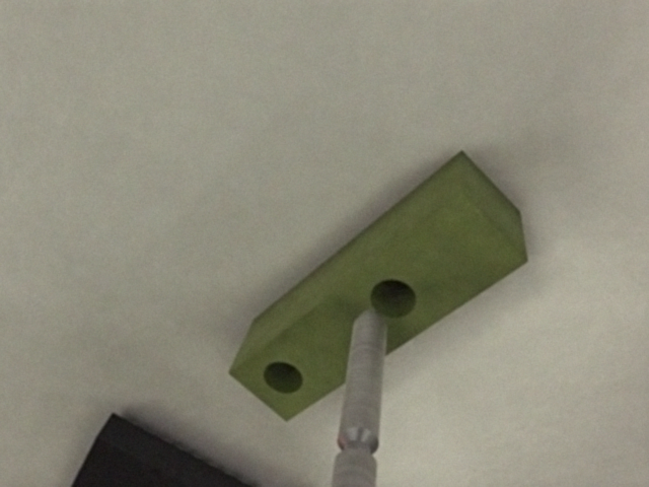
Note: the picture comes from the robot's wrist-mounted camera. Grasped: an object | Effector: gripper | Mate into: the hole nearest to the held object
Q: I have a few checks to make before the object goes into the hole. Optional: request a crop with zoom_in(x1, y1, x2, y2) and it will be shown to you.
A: zoom_in(270, 240, 480, 450)
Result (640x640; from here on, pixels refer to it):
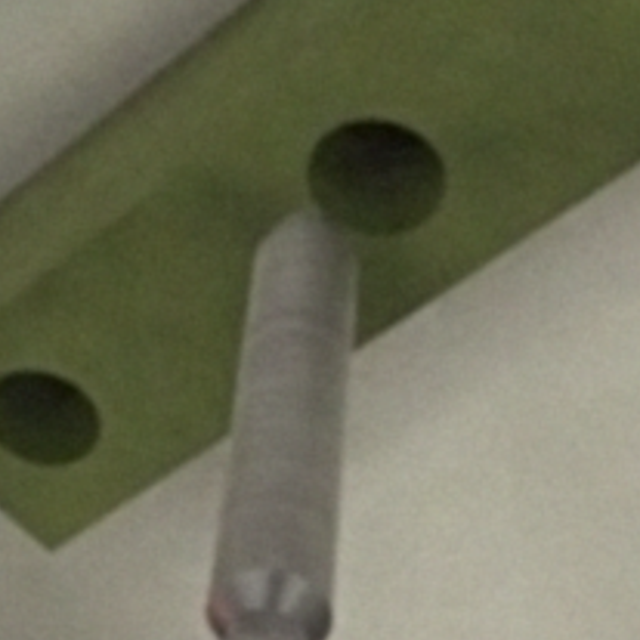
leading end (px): [310, 231]
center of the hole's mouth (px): [376, 178]
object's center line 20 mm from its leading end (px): [285, 460]
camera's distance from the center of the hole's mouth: 12.3 cm
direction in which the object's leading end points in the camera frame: [0.13, -0.49, 0.86]
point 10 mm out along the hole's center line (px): [359, 274]
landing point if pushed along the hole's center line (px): [323, 169]
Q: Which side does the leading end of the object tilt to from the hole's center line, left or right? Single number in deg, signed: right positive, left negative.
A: -4
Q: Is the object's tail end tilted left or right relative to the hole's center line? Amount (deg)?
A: 4° right
